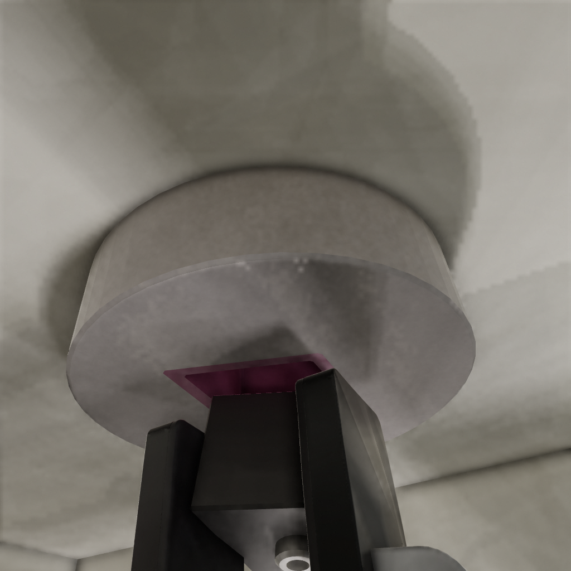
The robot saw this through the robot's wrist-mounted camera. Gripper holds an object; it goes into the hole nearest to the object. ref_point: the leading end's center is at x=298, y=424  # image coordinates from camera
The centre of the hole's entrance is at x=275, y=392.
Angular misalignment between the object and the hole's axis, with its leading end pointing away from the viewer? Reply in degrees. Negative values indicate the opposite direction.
14
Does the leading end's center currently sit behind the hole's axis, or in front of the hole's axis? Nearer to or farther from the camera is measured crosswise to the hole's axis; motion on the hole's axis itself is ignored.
Behind
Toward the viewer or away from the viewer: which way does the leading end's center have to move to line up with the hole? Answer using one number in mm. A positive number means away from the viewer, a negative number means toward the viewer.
-1.7
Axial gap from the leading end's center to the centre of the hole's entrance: 7.1 mm
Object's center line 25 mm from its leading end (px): x=296, y=541
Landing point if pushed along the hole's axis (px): x=295, y=395
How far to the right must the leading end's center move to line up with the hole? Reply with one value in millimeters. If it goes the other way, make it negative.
-4.3
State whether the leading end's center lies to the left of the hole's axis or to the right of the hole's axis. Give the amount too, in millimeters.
Right, 4.3 mm
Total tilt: 15°
